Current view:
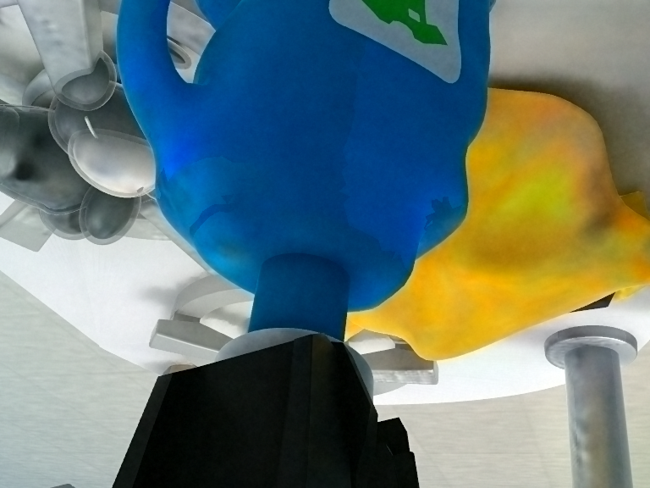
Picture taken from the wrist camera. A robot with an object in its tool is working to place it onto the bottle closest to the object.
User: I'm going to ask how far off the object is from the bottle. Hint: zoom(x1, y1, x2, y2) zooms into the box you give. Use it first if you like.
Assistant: zoom(190, 208, 470, 488)
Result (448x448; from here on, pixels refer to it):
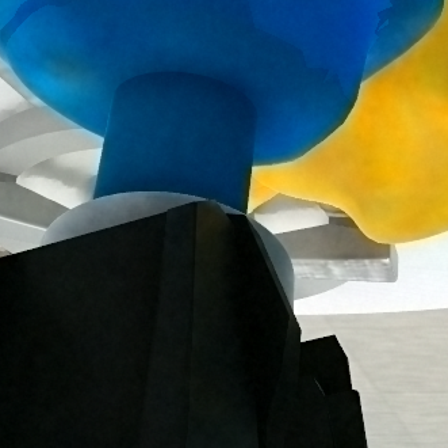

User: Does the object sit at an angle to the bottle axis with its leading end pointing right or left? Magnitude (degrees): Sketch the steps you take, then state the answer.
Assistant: Leading end at [166, 267]
10 mm back along its center line: [154, 359]
If it were straight, that would be at [151, 368]
The difference has a component of 1.7 px right
At about 10.9 px/mm, that's 1.7 / 10.9 = 0.2 mm
Its rear end leans asin(0.2 / 10) = 1° that way, so its leading end points left
Answer: Left, 1°

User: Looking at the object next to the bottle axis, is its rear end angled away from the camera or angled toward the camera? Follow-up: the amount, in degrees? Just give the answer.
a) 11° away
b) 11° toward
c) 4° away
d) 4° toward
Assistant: b
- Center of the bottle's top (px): [168, 217]
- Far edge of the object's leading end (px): [156, 333]
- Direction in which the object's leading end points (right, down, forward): [0.07, -0.72, 0.69]
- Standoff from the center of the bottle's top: 5.2 mm
